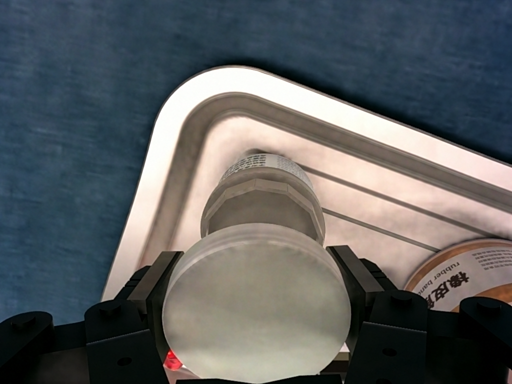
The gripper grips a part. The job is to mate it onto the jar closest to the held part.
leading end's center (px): x=256, y=299
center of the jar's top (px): x=261, y=244
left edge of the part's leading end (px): x=167, y=295
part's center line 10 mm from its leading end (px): x=256, y=322
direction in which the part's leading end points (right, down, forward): [-0.02, -0.41, 0.91]
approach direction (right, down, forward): [0.05, -0.33, 0.94]
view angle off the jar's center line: 26°
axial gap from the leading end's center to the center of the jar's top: 38 mm
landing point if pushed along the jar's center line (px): x=261, y=244
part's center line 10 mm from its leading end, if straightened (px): x=254, y=320
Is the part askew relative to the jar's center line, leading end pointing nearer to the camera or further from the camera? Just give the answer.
nearer
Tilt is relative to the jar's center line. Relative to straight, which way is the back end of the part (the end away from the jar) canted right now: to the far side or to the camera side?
Far side
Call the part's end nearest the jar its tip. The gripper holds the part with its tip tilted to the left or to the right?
The tip is tilted to the left.
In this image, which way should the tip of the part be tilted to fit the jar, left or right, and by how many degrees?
Right, 5 degrees
